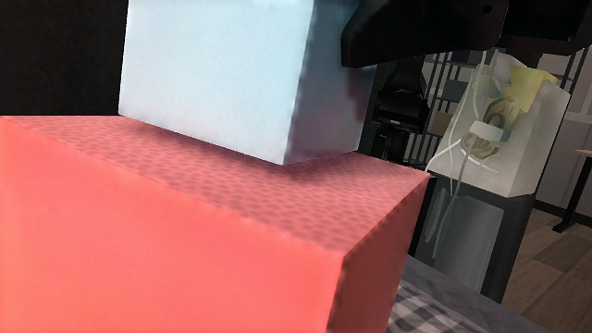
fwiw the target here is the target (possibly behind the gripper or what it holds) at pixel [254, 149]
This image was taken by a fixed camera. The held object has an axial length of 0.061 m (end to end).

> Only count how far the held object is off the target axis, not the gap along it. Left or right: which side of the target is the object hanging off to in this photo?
left
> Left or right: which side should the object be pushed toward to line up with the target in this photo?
right
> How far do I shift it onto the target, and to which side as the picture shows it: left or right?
2.2 mm to the right
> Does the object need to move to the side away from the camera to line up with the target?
No
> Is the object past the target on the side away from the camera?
Yes
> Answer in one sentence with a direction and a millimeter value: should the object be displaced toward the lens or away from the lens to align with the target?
It should be displaced 7.6 mm toward the lens.
